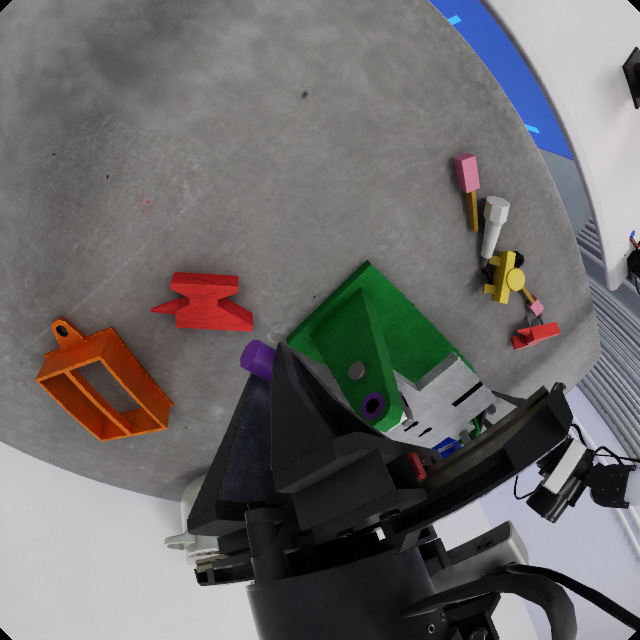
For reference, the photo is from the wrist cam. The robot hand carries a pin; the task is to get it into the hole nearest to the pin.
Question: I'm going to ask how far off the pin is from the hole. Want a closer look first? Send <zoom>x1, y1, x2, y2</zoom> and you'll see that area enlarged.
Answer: <zoom>320, 360, 420, 460</zoom>
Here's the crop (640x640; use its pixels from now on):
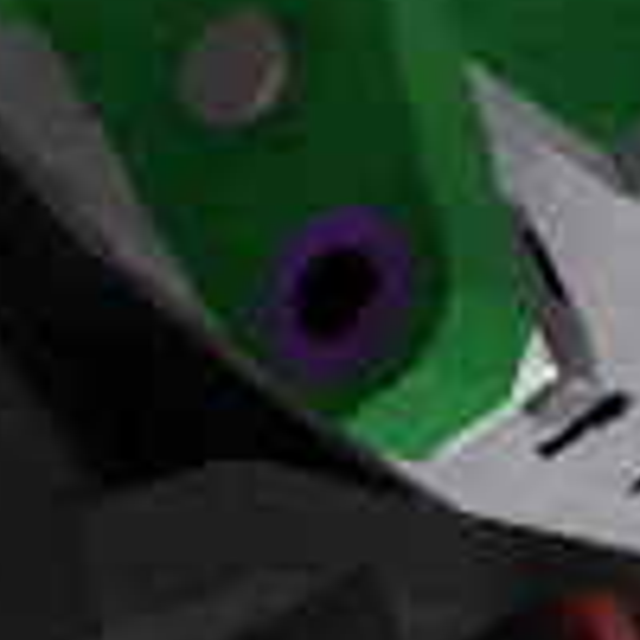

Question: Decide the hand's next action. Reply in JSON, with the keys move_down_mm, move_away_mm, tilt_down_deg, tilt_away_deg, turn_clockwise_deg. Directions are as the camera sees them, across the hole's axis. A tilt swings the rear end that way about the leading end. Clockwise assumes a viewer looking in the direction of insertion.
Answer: {"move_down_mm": -5.5, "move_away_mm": 2.7, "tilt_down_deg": 2, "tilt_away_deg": 1, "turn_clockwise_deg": 0}

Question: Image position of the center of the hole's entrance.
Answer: (335, 293)

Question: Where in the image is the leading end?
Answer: (129, 266)

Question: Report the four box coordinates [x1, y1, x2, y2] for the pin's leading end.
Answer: [100, 231, 158, 301]

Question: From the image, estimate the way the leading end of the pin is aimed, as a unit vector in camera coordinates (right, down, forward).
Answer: [0.68, 0.49, 0.55]

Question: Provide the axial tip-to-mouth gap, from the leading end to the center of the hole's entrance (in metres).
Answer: 0.0296 m

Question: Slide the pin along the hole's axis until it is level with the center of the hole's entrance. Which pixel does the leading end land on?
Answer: (331, 352)
